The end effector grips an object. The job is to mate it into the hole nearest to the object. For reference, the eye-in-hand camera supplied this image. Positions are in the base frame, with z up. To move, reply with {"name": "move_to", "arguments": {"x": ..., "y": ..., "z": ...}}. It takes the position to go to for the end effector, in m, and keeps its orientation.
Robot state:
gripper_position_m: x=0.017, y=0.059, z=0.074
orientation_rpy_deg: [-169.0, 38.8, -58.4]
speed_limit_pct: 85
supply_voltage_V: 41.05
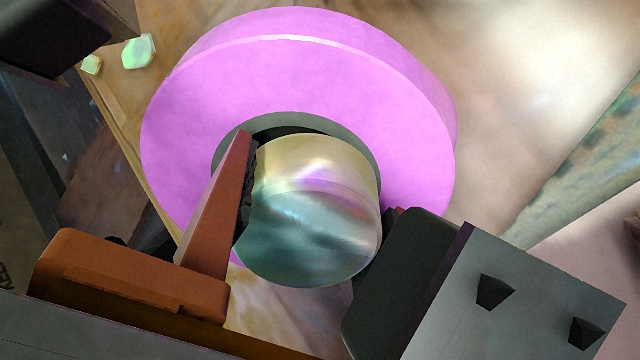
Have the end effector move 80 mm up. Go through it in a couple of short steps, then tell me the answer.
Now at x=0.017, y=0.059, z=0.074
Move by x=0.000, y=0.000, z=0.080
x: 0.017 + 0.000 = 0.017
y: 0.059 + 0.000 = 0.059
z: 0.074 + 0.080 = 0.154
Answer: {"name": "move_to", "arguments": {"x": 0.017, "y": 0.059, "z": 0.154}}
